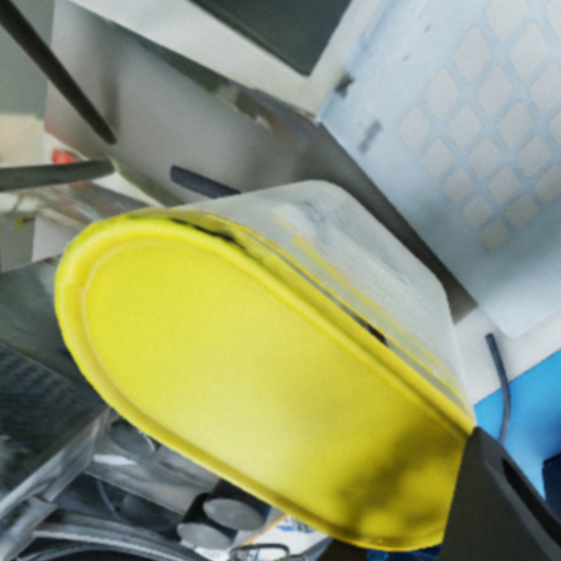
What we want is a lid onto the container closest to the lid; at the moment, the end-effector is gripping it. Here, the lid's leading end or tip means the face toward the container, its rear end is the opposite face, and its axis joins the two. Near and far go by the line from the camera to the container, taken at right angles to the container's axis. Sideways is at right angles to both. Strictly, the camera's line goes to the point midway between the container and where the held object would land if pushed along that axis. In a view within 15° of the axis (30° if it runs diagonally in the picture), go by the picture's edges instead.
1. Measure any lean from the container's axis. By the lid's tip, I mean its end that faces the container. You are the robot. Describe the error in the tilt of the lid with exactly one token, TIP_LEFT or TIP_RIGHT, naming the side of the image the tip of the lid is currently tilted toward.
TIP_RIGHT
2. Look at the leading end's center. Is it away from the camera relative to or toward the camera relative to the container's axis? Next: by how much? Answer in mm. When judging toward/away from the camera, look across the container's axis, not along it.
Away, 1.2 mm
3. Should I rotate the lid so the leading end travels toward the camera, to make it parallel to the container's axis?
Yes
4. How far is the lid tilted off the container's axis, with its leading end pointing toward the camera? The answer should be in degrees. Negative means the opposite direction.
-5
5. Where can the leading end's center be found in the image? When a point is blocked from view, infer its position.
[304, 417]
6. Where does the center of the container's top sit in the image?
[314, 390]
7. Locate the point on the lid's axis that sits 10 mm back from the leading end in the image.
[295, 433]
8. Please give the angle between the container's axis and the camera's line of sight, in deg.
42°
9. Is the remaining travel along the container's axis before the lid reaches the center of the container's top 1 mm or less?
No
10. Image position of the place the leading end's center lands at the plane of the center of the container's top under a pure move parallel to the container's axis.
[314, 392]
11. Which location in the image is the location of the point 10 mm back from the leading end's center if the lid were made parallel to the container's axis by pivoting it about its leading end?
[296, 435]
